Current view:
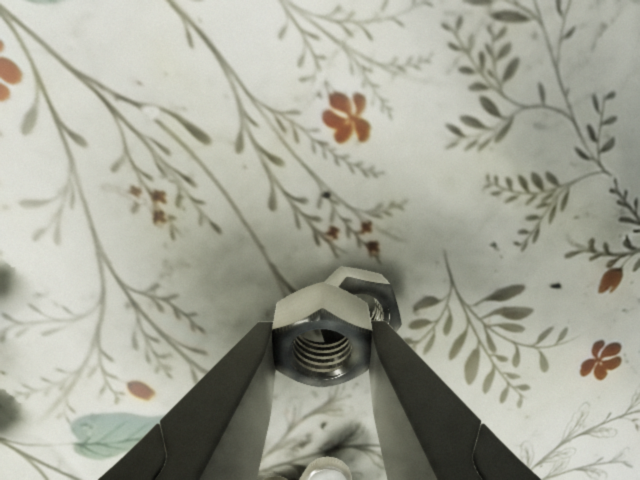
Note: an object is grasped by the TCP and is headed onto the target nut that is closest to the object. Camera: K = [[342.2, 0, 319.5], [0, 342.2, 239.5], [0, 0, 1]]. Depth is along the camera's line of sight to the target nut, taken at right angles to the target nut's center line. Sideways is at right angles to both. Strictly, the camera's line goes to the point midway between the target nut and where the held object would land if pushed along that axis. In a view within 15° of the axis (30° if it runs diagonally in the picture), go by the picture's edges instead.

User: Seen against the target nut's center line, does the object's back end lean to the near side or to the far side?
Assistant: far side
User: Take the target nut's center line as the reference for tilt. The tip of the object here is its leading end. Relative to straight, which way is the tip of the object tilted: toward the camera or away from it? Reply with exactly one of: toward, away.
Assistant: toward
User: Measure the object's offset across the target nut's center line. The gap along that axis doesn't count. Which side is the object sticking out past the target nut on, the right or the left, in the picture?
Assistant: left
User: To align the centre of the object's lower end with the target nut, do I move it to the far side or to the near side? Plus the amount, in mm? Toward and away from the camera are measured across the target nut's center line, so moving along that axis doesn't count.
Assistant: 7.0 mm to the far side
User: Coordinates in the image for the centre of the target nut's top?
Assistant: (360, 320)
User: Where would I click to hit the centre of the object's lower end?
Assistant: (322, 319)
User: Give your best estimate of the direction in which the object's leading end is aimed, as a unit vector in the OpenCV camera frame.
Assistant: [0.01, -0.49, 0.87]
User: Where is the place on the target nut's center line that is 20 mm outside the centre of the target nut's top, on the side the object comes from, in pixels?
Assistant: (381, 359)
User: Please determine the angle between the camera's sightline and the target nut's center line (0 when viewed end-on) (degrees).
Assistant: 29
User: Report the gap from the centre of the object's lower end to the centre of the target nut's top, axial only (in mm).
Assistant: 4.2
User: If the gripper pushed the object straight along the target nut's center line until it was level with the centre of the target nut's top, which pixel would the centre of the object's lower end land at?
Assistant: (319, 312)
